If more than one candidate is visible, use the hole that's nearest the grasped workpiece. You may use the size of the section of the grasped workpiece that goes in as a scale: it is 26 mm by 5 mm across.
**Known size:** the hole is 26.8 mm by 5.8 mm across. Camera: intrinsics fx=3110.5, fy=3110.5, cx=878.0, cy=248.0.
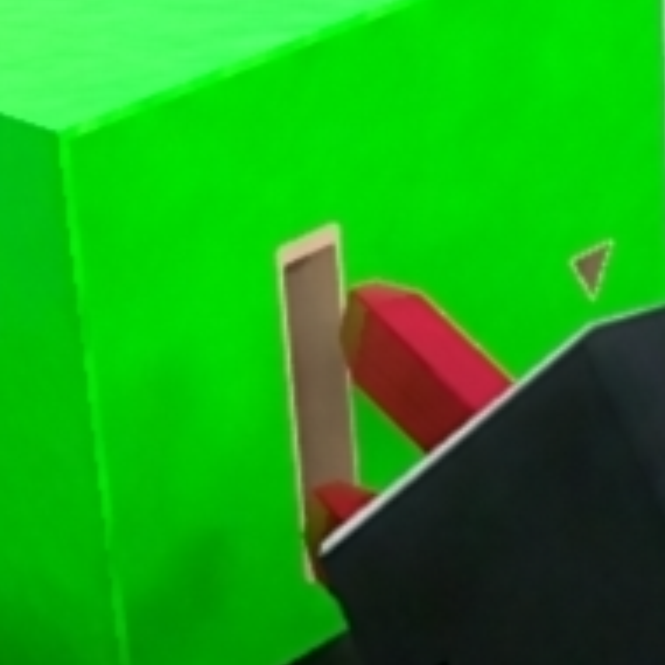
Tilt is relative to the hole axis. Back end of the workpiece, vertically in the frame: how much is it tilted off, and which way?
19°, down

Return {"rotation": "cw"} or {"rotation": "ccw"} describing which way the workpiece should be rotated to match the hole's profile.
{"rotation": "ccw"}

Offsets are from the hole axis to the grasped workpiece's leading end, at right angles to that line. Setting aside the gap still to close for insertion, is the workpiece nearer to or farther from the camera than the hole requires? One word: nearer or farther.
nearer

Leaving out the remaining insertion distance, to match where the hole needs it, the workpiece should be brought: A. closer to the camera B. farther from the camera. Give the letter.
B
